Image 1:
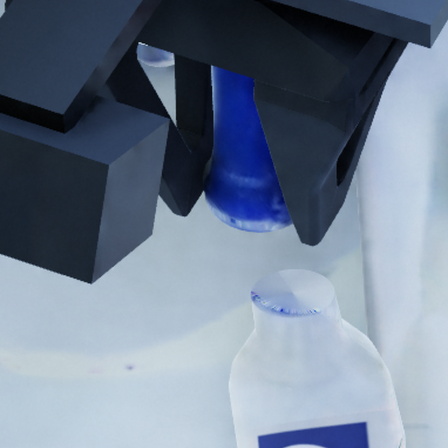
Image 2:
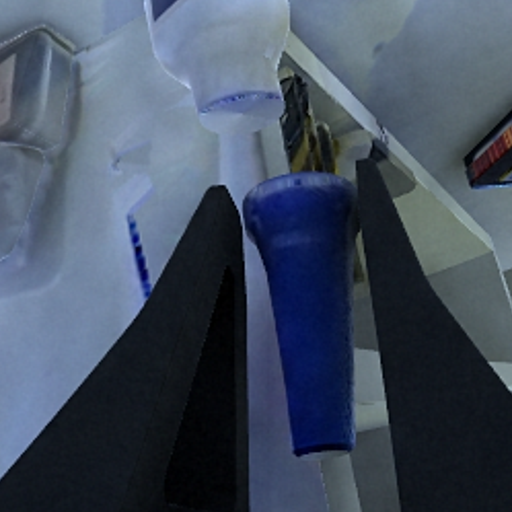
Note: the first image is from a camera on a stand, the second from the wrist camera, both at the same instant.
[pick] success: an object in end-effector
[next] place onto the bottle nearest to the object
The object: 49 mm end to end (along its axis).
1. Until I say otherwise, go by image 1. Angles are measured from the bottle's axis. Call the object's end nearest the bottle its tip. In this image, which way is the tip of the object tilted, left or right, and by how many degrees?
Right, 2 degrees
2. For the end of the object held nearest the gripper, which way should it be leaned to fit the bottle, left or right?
right
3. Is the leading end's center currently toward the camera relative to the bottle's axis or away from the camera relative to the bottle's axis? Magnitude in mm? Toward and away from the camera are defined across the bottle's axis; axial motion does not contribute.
away, 7.5 mm
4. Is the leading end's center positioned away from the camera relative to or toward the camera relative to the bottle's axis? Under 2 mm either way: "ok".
away
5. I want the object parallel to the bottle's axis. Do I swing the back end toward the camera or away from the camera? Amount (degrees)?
away, 11°
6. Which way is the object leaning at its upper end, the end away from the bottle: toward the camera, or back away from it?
Toward the camera
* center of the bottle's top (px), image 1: (293,292)
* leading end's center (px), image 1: (259,195)
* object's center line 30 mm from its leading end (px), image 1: (245,91)
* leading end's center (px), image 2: (301,202)
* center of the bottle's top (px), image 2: (241,114)
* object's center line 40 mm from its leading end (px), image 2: (323,403)
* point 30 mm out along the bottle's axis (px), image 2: (263,251)
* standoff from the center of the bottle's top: 20.2 mm
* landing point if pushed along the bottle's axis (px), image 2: (284,115)
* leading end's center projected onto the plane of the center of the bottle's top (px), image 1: (266,273)
